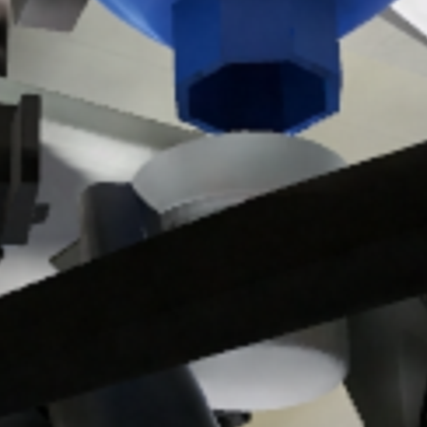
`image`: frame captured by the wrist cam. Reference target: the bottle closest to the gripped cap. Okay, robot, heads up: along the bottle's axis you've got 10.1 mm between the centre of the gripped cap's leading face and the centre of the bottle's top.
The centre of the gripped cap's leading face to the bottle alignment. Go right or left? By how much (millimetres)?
right, 3 mm

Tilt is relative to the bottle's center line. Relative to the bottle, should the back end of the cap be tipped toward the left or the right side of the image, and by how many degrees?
Toward the left side, 2.1 degrees
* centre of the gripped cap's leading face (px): (240, 185)
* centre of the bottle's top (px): (257, 99)
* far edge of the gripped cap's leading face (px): (243, 235)
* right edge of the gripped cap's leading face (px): (354, 175)
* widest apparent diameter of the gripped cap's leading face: 224 px
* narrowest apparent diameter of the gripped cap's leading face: 107 px
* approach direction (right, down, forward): [0.04, -0.87, 0.49]
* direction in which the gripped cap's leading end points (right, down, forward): [0.01, -0.86, 0.51]
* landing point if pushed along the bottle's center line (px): (235, 109)
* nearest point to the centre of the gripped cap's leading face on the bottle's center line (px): (262, 176)
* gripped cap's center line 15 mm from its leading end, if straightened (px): (246, 308)
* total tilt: 2.3°
